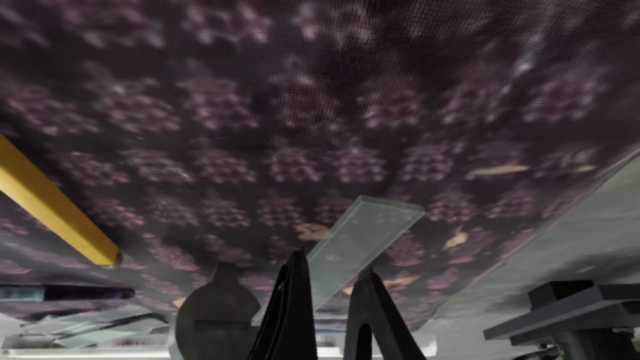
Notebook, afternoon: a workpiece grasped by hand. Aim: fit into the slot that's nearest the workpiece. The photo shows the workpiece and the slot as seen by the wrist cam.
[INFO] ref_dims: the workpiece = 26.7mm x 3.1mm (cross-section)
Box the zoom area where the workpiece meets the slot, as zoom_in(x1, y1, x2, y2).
zoom_in(90, 80, 370, 360)
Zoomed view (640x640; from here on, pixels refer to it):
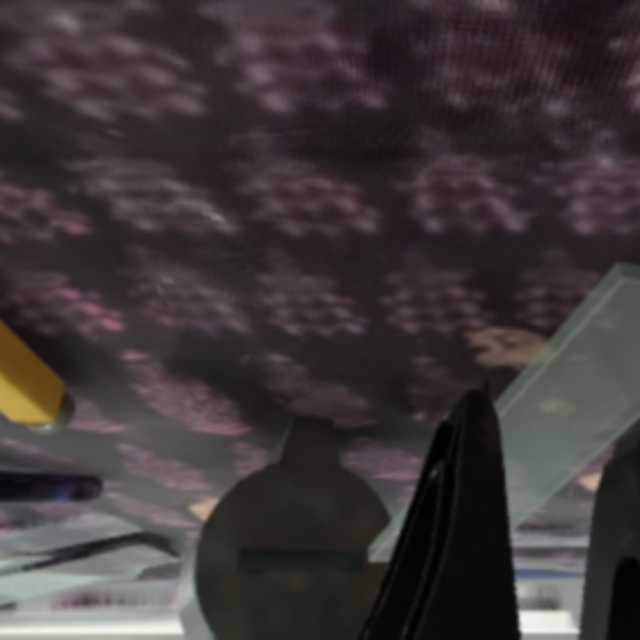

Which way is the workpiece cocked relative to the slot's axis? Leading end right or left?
Left

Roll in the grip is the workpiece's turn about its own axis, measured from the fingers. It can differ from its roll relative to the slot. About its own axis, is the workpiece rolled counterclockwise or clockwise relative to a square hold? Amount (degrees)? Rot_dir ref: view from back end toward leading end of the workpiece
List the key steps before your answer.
Across its leading end, its midline runs from (424, 547) to (426, 560)
Square in the fingers, that would run from (426, 547) to (424, 560)
So it's rolled about 11° counterclockwise
Answer: 11 deg counterclockwise

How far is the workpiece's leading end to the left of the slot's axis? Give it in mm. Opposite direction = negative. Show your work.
Leading end at (425, 554), slot at (302, 560)
Gap along the axis ≈ 18.2 mm
Pushed straight in, it lands at (400, 567)
Its miss has a component of 98.2 px right
Scale that way ≈ 4.15 px/mm
Offset = 98.2 / 4.15 = 23.7 mm
Answer: -23.7

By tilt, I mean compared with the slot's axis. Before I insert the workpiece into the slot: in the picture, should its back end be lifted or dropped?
Dropped

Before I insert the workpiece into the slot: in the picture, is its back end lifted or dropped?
Lifted

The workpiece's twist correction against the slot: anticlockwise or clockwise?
The twist correction is clockwise.

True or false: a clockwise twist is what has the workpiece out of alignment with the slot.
False
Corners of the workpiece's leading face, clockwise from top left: (368, 547), (477, 546), (479, 559), (368, 562)
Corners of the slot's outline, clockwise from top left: (239, 547), (362, 551), (361, 572), (237, 570)
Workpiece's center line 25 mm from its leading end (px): (471, 508)
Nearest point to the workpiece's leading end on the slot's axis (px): (320, 545)
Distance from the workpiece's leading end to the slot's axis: 23.7 mm
